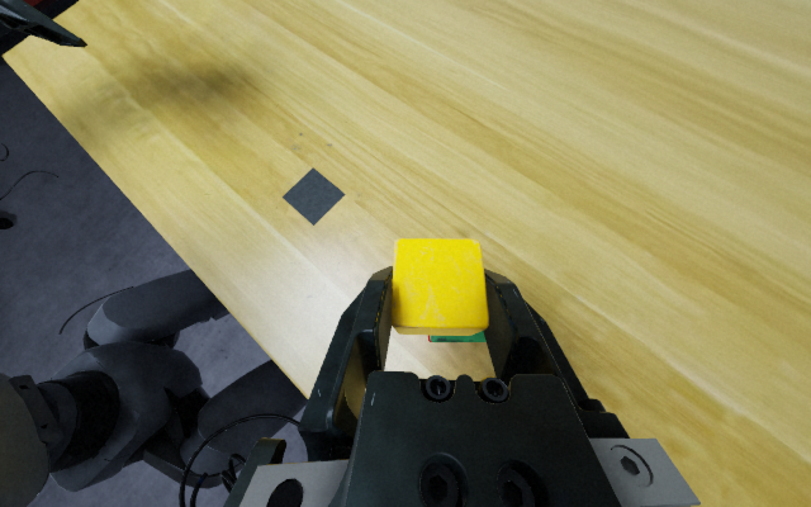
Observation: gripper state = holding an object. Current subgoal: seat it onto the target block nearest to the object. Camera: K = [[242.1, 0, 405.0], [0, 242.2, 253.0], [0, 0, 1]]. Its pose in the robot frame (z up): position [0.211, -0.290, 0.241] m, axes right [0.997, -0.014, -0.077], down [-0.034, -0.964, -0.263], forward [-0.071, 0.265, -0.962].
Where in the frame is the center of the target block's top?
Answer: x=461, y=309
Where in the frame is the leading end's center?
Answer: x=433, y=299
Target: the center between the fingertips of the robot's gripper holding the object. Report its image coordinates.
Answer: x=435, y=270
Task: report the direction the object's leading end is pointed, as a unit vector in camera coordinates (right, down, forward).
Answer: [0.04, 0.39, 0.92]
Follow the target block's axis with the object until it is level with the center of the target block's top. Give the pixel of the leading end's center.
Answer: x=432, y=301
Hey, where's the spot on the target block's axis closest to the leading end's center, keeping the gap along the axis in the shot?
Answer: x=465, y=307
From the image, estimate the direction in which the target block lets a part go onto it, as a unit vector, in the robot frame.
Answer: [0.00, 0.00, -1.00]
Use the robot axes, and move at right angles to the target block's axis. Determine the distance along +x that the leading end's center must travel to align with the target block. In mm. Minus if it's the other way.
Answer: 18.1
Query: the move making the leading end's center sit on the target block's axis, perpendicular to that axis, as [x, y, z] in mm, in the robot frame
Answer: [18.1, -5.2, 0.0]
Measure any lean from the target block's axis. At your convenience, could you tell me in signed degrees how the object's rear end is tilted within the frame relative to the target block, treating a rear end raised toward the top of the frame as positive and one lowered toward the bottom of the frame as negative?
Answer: +7.5°
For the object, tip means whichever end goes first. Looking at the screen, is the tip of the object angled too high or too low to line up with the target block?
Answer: Too low
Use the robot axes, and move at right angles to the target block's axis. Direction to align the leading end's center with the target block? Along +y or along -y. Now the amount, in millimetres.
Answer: -y, 5.2 mm
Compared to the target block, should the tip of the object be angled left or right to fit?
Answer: Right.
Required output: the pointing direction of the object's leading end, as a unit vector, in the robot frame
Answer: [-0.03, -0.13, -0.99]
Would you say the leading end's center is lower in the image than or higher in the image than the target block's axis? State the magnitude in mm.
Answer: higher, 4.9 mm
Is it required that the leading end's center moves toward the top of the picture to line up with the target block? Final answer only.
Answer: no
